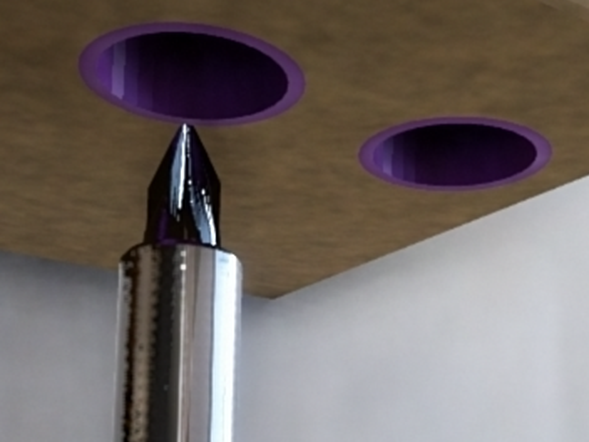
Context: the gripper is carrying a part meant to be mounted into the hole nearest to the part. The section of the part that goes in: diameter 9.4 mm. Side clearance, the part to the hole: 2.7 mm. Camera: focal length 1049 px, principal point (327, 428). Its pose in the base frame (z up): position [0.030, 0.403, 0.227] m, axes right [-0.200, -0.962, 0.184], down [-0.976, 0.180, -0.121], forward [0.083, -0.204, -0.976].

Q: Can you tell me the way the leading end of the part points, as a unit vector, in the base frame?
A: [0.97, -0.22, -0.05]
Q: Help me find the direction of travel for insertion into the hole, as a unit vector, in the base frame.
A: [0.97, -0.23, 0.00]
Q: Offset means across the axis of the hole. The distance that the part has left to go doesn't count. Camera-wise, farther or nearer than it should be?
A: Farther
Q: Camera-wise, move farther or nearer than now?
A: Nearer
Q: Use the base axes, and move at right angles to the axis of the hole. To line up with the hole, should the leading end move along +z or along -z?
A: +z
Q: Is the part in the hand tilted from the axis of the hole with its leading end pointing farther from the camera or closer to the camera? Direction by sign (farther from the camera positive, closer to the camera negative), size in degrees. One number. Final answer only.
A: 3
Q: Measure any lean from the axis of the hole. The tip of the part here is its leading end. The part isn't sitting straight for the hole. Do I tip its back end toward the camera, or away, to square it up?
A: Away
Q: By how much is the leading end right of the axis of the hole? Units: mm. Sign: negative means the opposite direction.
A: -0.4
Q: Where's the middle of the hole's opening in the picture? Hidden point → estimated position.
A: (193, 79)
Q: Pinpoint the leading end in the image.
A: (186, 126)
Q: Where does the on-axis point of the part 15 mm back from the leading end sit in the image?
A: (179, 307)
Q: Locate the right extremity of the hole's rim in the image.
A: (288, 88)
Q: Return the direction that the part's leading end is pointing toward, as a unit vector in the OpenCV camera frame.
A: [0.01, -0.98, 0.18]
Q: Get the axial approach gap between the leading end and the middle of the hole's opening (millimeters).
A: 2.8
